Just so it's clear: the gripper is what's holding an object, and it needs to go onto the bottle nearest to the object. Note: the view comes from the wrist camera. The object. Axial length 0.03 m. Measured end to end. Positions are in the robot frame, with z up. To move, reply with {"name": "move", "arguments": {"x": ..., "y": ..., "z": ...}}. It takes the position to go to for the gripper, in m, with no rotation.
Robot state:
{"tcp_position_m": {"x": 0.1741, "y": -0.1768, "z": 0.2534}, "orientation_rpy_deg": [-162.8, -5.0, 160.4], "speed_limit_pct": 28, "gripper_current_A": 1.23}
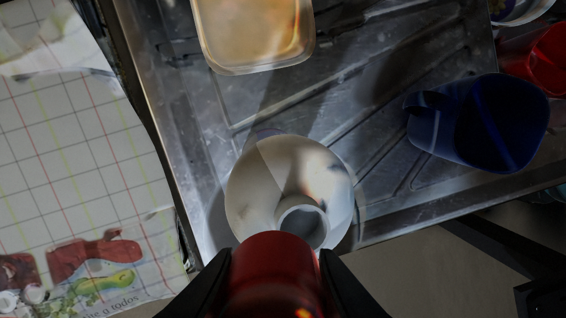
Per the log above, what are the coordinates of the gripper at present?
{"x": 0.1741, "y": -0.1768, "z": 0.2534}
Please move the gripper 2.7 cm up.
{"name": "move", "arguments": {"x": 0.1741, "y": -0.1768, "z": 0.2804}}
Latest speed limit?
28%
